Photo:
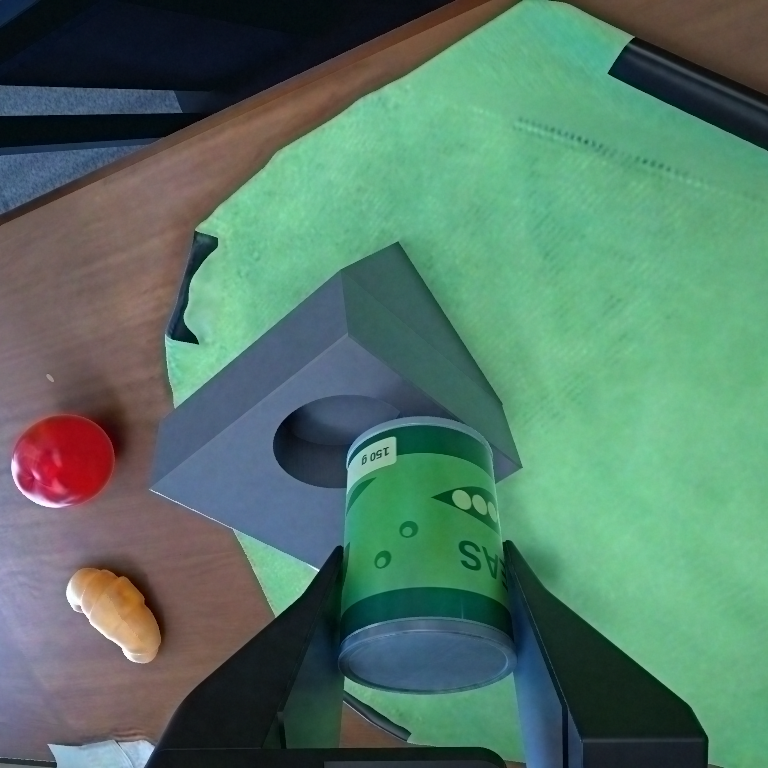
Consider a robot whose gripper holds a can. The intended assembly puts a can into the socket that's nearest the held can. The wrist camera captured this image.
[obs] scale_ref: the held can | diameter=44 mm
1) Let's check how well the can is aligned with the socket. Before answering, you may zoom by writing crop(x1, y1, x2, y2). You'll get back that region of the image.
crop(170, 308, 630, 768)
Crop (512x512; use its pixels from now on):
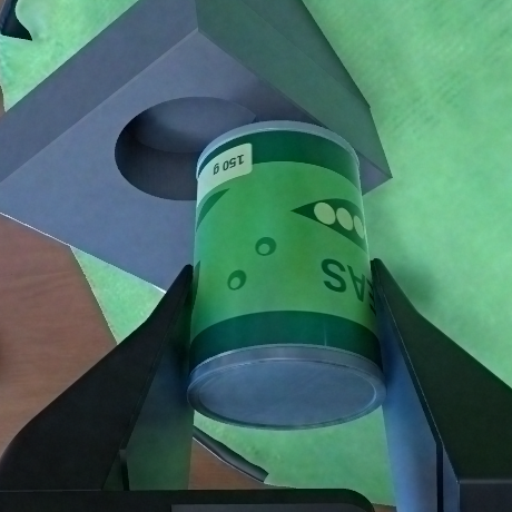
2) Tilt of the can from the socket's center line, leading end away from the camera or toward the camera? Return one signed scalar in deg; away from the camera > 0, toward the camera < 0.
-5
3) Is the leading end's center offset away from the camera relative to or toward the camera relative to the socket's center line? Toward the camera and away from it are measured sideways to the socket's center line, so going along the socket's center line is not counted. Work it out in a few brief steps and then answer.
Leading end at (277, 169), socket at (193, 152)
Gap along the axis ≈ 14.1 mm
Pushed straight in, it lands at (270, 132)
Its miss has a component of 8.6 px toward the camera
Scale that way ≈ 2.33 px/mm
Offset = 8.6 / 2.33 = 3.7 mm
Final answer: toward
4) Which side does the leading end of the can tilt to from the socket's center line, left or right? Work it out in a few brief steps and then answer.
Leading end at (277, 169)
50 mm back along its center line: (284, 349)
If it were straight, that would be at (311, 339)
The difference has a component of 27.1 px left
At about 4.4 px/mm, that's 27.1 / 4.4 = 6.2 mm
Its rear end leans asin(6.2 / 50) = 7° that way, so its leading end points right
Final answer: right
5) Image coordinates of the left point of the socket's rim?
(116, 163)
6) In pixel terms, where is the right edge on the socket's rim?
(269, 140)
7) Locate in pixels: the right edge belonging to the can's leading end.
(358, 166)
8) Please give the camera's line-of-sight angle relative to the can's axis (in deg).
55
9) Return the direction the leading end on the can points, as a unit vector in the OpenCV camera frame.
[0.00, -0.75, 0.66]
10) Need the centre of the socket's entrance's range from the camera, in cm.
22.2 cm
